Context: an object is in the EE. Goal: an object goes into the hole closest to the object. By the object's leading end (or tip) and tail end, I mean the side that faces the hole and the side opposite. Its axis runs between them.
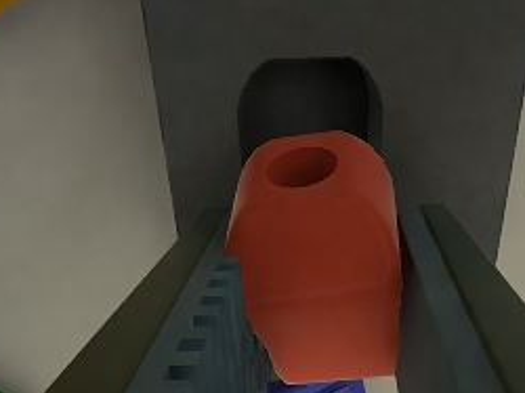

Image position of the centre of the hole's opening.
(312, 184)
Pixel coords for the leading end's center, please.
(328, 248)
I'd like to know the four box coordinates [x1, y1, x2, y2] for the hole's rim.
[237, 57, 382, 290]
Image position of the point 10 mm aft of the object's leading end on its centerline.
(326, 299)
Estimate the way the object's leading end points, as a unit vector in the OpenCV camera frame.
[0.01, -0.74, 0.68]
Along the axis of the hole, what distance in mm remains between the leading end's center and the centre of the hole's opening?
17 mm
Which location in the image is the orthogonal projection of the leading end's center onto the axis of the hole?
(327, 228)
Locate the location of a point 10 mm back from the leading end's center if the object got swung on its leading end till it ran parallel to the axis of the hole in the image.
(339, 283)
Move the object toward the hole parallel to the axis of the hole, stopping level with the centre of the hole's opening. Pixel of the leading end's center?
(313, 203)
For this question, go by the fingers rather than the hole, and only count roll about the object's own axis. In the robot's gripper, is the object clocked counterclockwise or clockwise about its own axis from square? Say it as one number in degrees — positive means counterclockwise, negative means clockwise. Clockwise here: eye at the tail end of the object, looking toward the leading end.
8
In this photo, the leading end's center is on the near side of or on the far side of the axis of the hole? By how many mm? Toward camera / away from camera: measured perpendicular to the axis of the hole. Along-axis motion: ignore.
3 mm to the far side
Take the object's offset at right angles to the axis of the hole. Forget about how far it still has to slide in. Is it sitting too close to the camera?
No
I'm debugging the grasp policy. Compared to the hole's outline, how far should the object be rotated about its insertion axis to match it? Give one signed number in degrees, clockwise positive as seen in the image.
10°
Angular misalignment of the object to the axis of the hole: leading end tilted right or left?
Right
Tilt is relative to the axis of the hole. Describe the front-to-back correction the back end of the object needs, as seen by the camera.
Leaning toward the camera
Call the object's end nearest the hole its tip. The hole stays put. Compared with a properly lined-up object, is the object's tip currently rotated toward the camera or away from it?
The tip is rotated 11° toward the camera.
